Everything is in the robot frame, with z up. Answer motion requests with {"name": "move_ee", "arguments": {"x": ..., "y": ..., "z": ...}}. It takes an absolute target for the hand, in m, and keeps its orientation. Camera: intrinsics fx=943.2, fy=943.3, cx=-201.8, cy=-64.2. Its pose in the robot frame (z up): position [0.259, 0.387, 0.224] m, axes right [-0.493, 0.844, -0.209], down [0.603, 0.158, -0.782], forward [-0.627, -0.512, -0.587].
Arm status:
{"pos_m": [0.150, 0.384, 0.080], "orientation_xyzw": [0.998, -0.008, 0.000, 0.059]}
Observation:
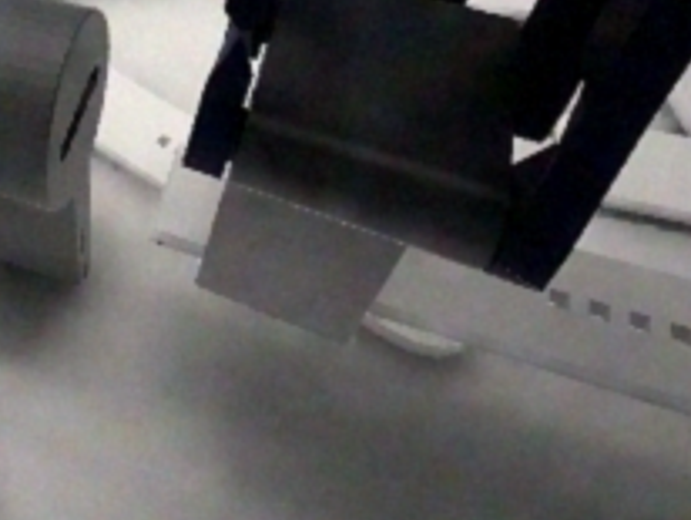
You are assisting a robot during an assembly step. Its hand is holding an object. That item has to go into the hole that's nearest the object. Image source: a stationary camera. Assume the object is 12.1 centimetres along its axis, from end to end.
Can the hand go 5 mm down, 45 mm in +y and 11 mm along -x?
{"name": "move_ee", "arguments": {"x": 0.139, "y": 0.429, "z": 0.075}}
